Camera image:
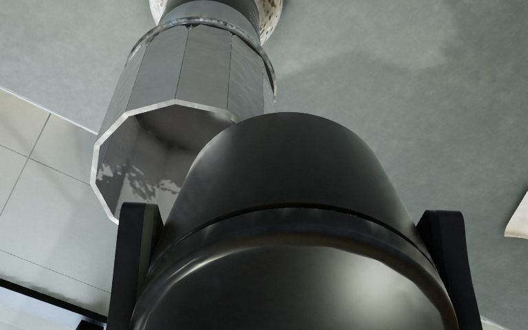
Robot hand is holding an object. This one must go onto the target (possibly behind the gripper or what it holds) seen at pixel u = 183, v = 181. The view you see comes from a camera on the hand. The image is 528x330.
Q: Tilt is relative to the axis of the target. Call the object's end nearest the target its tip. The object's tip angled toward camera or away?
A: away
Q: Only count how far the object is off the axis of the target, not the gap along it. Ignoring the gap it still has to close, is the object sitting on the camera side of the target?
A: Yes
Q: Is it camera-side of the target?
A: Yes.
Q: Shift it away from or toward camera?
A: Away
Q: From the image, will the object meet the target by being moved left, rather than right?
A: Yes
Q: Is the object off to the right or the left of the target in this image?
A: The right
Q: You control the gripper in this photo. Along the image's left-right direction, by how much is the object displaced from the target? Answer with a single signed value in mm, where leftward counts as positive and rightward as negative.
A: -26.3 mm
